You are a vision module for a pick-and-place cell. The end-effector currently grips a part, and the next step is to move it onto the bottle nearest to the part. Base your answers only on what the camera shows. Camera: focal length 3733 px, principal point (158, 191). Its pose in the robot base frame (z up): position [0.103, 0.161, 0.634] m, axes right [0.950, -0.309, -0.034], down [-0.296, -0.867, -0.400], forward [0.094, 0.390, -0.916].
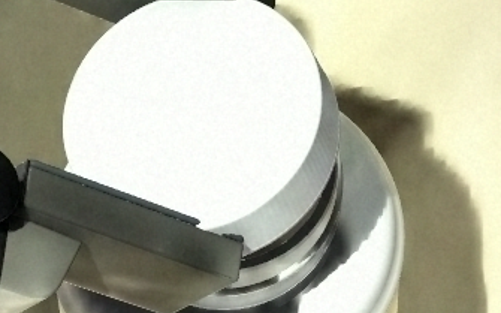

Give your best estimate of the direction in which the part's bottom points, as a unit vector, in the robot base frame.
[0.20, -0.10, -0.97]
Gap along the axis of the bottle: 8.5 mm
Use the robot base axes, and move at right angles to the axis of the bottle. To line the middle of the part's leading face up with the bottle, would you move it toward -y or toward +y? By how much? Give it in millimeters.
0.6 mm -y
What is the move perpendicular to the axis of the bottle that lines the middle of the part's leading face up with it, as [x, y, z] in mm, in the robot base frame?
[1.7, -0.6, 0.0]
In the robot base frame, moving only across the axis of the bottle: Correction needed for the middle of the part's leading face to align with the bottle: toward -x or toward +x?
+x
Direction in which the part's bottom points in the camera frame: [0.26, 0.41, 0.87]
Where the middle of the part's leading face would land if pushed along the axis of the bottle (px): (210, 165)
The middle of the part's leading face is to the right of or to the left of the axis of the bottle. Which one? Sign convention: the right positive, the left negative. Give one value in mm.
-1.8
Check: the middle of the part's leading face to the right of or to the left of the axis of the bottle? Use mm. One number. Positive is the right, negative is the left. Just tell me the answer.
-1.8
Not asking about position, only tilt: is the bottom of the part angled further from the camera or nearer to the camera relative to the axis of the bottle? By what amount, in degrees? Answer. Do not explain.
2 degrees nearer
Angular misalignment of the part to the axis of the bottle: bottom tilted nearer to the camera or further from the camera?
Nearer
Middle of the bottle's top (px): (222, 165)
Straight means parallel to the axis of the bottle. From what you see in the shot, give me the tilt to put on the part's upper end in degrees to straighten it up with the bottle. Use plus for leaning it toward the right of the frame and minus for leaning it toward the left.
13°
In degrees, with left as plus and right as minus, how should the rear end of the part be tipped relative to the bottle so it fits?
-13°
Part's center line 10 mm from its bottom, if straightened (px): (208, 113)
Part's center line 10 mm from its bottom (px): (192, 113)
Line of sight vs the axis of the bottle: 24 degrees
